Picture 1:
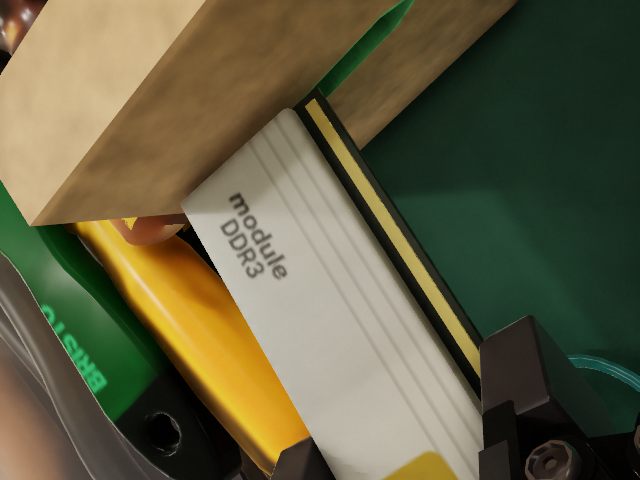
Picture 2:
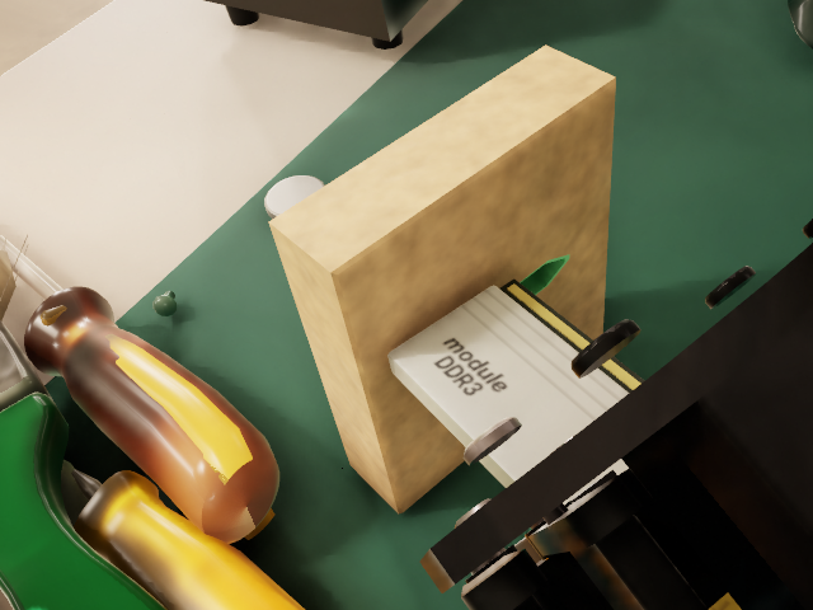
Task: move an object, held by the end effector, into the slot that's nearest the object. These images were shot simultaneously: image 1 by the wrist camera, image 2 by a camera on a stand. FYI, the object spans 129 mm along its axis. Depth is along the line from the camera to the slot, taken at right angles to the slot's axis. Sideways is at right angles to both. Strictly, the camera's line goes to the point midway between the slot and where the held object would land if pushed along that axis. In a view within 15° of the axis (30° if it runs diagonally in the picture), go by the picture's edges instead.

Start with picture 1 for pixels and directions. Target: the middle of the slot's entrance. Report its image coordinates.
(343, 68)
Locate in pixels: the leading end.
(248, 148)
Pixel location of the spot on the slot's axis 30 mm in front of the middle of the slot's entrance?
(457, 206)
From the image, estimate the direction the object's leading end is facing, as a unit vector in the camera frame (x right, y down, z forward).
[-0.51, -0.84, 0.19]
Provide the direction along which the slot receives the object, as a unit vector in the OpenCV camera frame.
[-0.59, -0.79, 0.20]
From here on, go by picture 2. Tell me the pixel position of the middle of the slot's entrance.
(512, 300)
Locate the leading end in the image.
(452, 320)
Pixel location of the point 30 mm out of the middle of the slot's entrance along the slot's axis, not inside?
(625, 379)
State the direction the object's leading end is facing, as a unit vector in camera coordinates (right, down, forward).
[-0.58, -0.53, 0.62]
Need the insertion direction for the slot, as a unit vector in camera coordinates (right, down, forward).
[-0.65, -0.51, 0.57]
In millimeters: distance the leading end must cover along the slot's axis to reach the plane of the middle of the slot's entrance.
2.4 mm
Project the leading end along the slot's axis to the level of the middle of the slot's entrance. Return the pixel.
(444, 313)
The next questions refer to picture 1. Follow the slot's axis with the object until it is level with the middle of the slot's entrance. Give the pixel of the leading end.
(240, 137)
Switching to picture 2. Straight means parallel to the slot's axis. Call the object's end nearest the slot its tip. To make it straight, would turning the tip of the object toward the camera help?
Yes
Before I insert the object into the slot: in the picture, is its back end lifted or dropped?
Dropped
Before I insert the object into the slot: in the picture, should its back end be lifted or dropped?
Lifted
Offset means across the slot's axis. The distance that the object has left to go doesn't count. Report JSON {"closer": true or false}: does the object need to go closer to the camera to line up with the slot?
{"closer": false}
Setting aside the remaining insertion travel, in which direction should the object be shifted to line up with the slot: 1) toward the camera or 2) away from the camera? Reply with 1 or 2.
2
